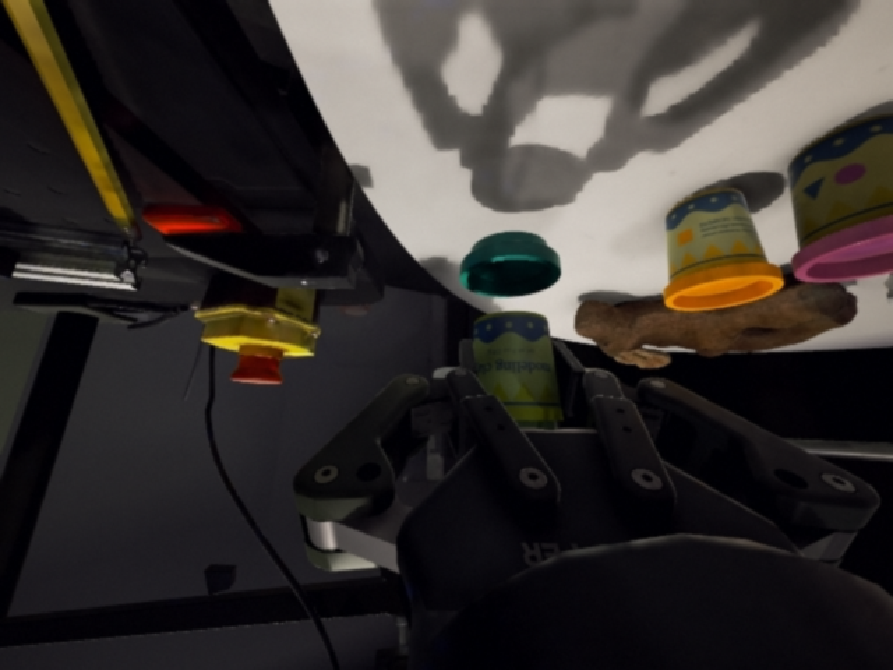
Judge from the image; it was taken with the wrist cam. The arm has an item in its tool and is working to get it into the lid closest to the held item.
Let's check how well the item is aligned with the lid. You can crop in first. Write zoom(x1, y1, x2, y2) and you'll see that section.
zoom(380, 230, 610, 460)
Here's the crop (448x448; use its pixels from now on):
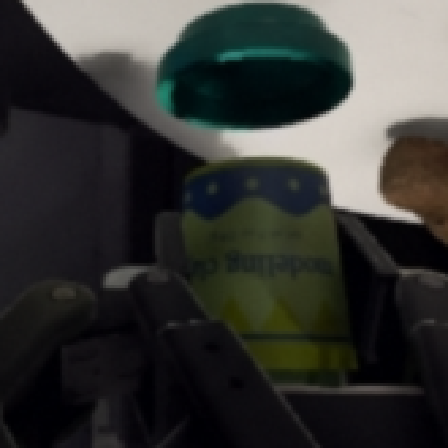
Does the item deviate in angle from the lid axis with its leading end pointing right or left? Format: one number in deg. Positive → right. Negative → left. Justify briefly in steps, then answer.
Leading end at [254, 177]
30 mm back along its center line: [258, 290]
If it were straight, that would be at [257, 290]
The difference has a component of 1.2 px right
At about 4.02 px/mm, that's 1.2 / 4.02 = 0.3 mm
Its rear end leans asin(0.3 / 30) = 1° that way, so its leading end points left
So: -1
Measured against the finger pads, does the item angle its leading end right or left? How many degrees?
0 degrees
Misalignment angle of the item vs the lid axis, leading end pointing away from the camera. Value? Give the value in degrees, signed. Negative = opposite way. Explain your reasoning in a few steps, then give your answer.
If it were straight, the item would be seen about 73° from end-on
It's seen about 73° from end-on
Its rear end leans 73 - 73 = 0°
So: 0
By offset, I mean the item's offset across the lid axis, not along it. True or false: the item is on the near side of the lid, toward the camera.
False
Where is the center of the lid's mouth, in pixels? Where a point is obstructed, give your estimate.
[252, 96]
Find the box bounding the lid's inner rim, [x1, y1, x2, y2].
[170, 57, 337, 126]
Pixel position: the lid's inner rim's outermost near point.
[251, 57]
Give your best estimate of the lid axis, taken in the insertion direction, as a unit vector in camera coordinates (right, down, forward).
[0.02, -0.97, 0.25]
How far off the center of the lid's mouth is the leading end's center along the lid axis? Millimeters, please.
20.7 mm
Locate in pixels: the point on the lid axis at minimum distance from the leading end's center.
[254, 170]
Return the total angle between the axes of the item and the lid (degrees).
1 degree
